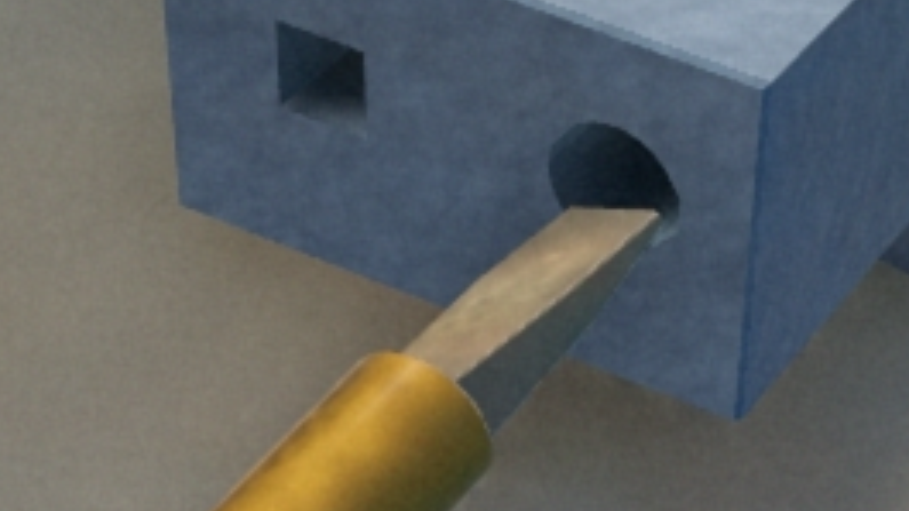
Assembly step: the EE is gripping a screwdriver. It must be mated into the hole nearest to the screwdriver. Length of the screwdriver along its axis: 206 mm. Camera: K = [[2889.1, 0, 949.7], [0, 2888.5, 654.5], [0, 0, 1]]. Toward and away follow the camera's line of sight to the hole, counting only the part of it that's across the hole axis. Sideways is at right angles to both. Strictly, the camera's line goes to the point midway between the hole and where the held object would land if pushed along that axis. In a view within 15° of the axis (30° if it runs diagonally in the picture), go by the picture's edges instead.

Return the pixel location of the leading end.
(615, 215)
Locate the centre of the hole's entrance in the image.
(614, 189)
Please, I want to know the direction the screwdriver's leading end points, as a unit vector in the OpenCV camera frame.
[0.46, -0.68, 0.56]
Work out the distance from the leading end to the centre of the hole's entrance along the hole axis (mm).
5 mm
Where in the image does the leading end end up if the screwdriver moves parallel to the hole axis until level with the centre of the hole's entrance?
(665, 166)
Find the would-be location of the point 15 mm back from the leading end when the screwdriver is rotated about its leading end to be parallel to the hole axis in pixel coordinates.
(450, 380)
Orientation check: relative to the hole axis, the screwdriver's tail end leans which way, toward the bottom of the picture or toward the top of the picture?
Down
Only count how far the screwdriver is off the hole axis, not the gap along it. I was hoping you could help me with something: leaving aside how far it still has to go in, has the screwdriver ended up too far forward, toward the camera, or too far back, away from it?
forward
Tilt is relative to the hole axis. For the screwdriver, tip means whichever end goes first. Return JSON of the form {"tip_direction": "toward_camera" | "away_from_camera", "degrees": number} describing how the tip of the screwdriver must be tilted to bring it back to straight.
{"tip_direction": "away_from_camera", "degrees": 9}
